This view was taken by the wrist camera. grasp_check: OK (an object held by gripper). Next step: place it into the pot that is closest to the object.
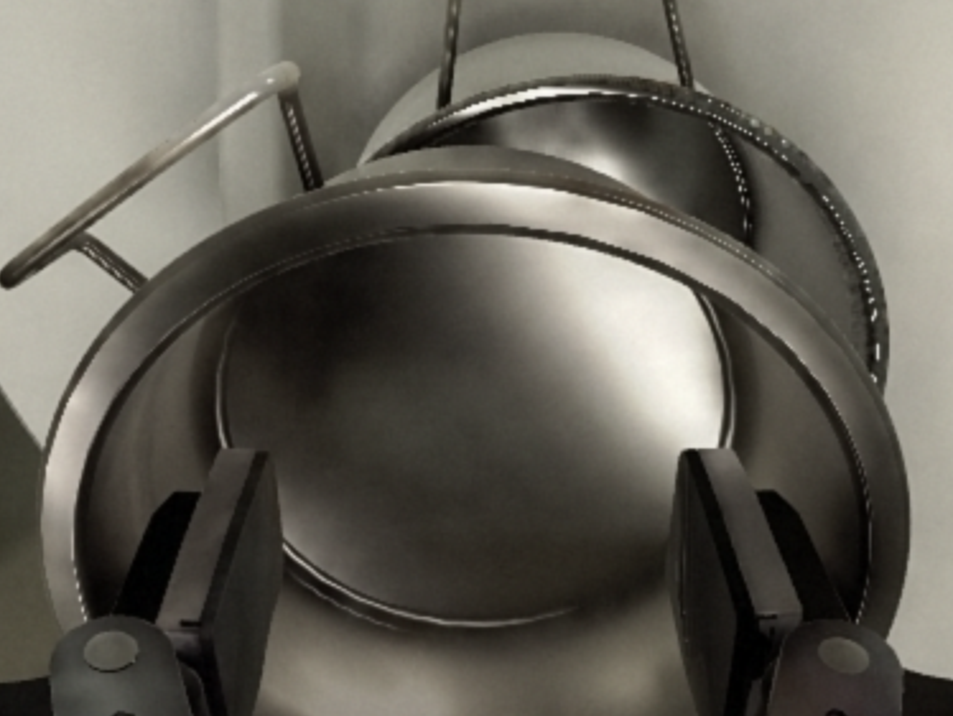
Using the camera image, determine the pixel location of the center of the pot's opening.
(587, 396)
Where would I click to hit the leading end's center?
(474, 422)
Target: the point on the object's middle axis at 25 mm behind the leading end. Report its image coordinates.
(473, 519)
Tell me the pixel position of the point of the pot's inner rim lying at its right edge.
(872, 364)
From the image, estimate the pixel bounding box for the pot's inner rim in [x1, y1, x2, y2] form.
[294, 100, 870, 619]
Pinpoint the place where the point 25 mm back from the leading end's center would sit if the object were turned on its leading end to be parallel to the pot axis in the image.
(474, 521)
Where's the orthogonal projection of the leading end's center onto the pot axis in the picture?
(588, 405)
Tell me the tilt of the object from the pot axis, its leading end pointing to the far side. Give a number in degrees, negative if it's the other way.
1
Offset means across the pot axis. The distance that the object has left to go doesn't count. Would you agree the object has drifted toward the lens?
No
